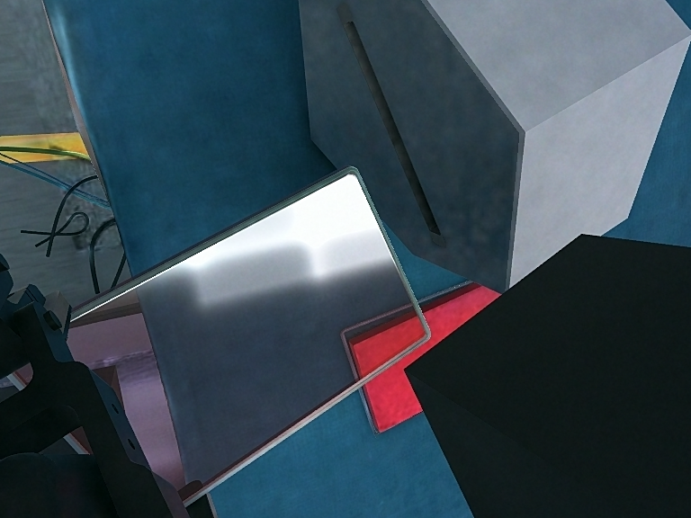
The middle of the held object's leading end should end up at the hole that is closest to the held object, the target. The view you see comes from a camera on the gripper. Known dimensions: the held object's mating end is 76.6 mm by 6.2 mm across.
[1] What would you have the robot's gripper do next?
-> Move the held object 36.1 mm up in the image and 13.9 mm towards the camera. Then slide it straight in.
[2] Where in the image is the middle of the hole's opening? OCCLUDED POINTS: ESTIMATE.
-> (395, 136)
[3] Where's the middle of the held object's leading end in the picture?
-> (395, 254)
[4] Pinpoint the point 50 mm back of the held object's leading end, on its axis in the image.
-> (277, 325)
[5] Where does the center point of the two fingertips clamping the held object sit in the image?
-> (111, 413)
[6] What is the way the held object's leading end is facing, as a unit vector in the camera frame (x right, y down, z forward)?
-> [0.84, -0.50, 0.19]
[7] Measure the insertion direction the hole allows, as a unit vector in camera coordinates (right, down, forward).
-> [0.84, -0.50, 0.19]
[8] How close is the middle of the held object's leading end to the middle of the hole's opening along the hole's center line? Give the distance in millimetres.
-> 17.0 mm
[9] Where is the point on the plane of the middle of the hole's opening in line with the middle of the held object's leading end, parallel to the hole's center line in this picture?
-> (432, 231)
